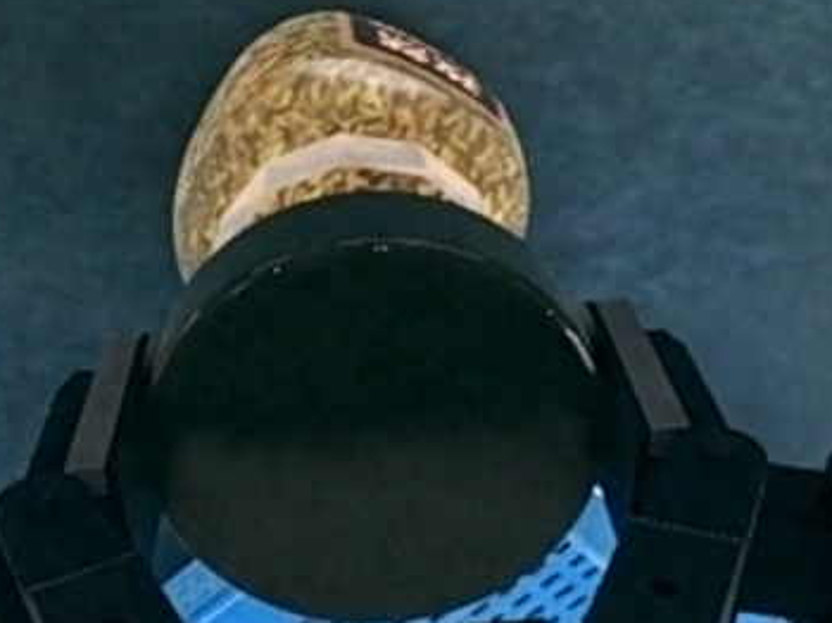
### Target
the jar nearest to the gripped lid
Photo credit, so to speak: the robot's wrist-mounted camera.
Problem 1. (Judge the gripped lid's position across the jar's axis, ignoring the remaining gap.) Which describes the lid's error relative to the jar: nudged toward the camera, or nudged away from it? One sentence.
It's nudged toward the camera.

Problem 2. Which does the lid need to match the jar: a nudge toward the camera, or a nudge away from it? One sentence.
It needs a nudge away from the camera.

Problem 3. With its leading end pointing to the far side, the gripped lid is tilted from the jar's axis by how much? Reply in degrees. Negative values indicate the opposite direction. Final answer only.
-1

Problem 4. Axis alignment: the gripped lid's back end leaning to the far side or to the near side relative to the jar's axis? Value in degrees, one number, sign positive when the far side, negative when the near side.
1
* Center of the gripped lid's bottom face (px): (372, 389)
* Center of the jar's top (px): (360, 303)
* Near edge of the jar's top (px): (343, 159)
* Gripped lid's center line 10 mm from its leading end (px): (375, 425)
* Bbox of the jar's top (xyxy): [208, 159, 509, 432]
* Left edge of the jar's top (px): (208, 320)
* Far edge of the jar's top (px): (373, 432)
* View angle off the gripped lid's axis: 31 degrees
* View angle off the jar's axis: 26 degrees
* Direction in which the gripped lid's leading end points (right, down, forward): [0.04, -0.47, 0.88]
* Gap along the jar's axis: 43.9 mm
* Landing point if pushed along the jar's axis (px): (358, 266)
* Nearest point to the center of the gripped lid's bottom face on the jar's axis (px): (373, 431)
